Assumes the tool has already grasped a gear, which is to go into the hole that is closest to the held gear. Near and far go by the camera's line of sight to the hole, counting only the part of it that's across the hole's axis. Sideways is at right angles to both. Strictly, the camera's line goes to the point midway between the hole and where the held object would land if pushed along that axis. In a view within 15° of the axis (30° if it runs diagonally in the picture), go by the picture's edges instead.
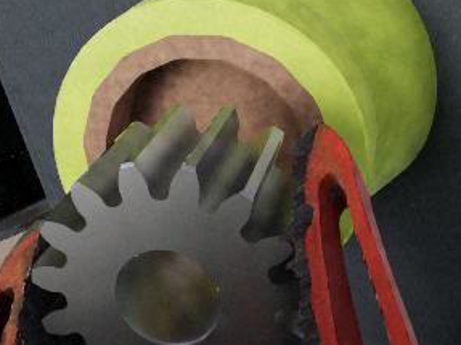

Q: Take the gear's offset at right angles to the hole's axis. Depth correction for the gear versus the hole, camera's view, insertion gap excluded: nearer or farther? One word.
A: farther
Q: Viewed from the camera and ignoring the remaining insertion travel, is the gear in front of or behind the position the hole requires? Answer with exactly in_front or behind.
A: in_front
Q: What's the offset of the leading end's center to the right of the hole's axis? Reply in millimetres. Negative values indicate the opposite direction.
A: 7
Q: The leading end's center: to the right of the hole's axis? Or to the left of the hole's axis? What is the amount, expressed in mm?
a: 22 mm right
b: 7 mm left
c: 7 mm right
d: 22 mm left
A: c
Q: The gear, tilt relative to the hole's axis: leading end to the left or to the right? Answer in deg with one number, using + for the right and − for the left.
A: -0.4
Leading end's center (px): [210, 219]
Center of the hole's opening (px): [205, 158]
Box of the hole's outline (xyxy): [105, 58, 307, 251]
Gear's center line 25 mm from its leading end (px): [167, 298]
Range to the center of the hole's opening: 17.5 cm
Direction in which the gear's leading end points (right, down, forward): [0.20, -0.32, 0.93]
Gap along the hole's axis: 30 mm
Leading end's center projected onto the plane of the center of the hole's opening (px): [247, 152]
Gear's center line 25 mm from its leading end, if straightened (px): [166, 298]
